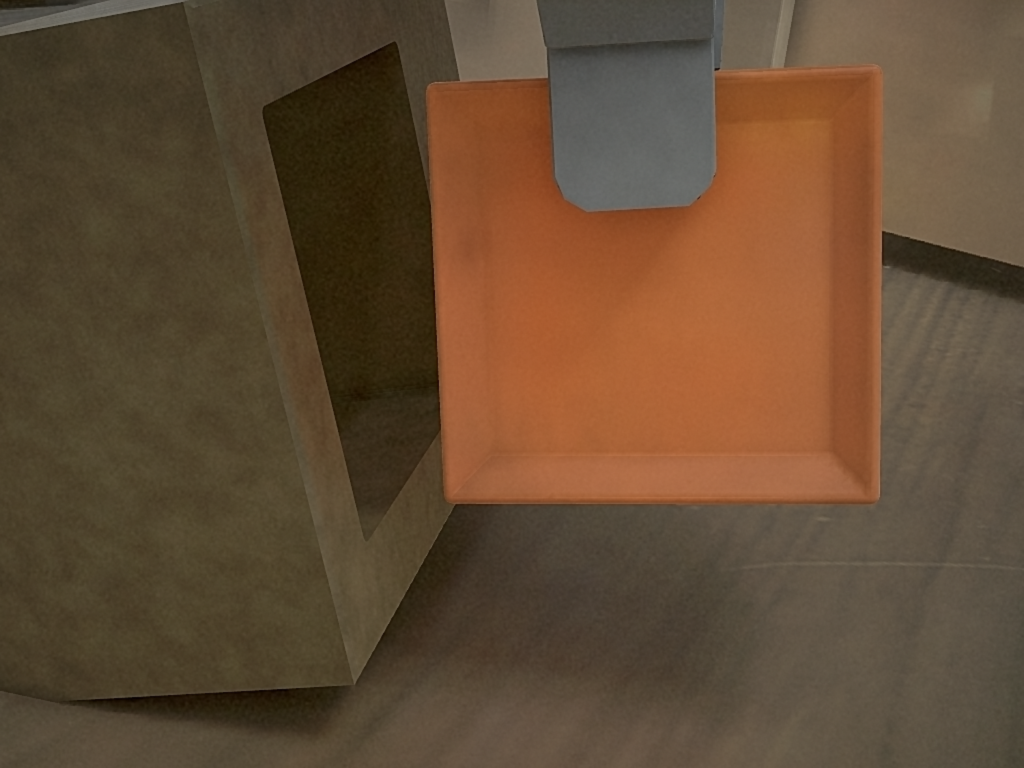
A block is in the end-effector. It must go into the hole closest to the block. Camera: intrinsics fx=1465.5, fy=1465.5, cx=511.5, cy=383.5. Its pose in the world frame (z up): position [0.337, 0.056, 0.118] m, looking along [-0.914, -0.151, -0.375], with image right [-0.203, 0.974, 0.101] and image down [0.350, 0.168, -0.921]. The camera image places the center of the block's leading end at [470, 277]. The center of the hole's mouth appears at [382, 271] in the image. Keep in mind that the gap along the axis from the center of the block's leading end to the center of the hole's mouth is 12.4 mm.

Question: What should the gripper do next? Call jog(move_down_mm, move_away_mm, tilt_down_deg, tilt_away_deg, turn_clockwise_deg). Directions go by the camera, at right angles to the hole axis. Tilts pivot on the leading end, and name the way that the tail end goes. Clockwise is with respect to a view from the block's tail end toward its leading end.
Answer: jog(-2.4, -1.6, -6, -5, -10)

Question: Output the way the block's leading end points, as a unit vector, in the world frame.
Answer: [0.07, -0.98, -0.17]

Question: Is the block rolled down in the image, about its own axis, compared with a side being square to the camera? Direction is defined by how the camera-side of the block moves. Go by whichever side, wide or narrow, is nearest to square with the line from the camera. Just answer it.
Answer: Yes

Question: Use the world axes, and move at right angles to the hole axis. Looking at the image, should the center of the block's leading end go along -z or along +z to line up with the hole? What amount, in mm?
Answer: 3 mm +z

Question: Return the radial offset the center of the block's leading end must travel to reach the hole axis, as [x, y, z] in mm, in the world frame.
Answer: [0.9, -0.8, 2.6]
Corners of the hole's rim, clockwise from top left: [260, 107], [396, 40], [468, 387], [365, 545]
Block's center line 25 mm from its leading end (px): [648, 273]
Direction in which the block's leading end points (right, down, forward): [-0.99, 0.01, 0.15]
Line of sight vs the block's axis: 80 degrees
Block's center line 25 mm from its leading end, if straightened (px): [645, 255]
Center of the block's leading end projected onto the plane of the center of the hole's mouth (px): [388, 287]
